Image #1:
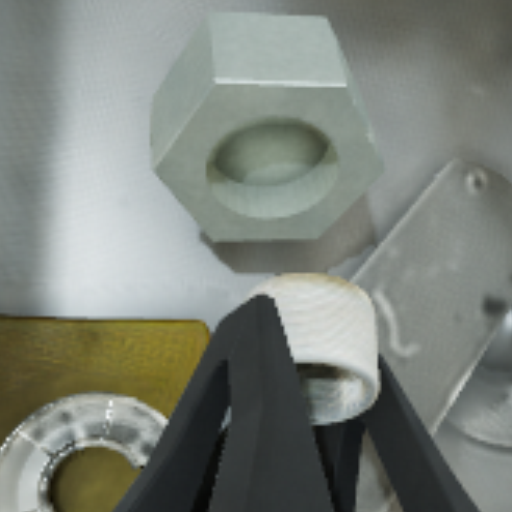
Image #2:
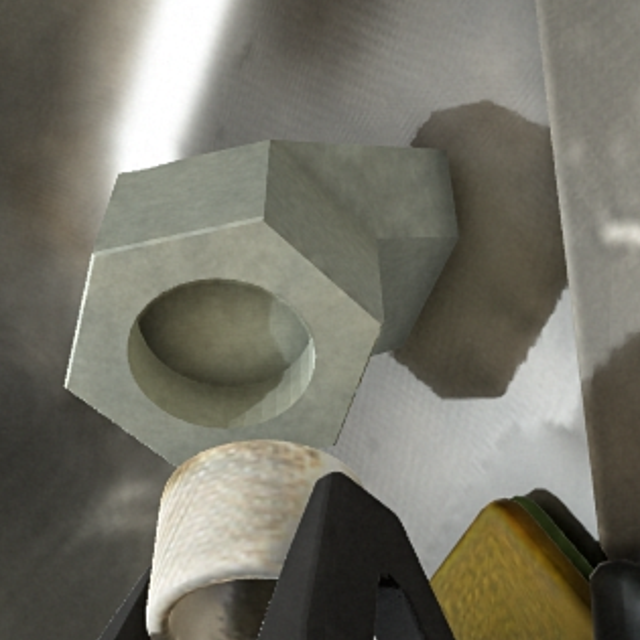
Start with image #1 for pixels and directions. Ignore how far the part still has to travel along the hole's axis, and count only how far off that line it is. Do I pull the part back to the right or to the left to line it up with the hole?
left
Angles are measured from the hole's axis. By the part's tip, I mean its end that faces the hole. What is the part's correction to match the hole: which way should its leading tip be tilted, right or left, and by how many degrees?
Left, 9 degrees
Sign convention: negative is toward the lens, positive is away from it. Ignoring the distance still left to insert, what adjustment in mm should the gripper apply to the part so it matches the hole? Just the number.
-8.9
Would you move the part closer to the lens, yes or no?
Yes
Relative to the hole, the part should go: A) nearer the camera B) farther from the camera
A
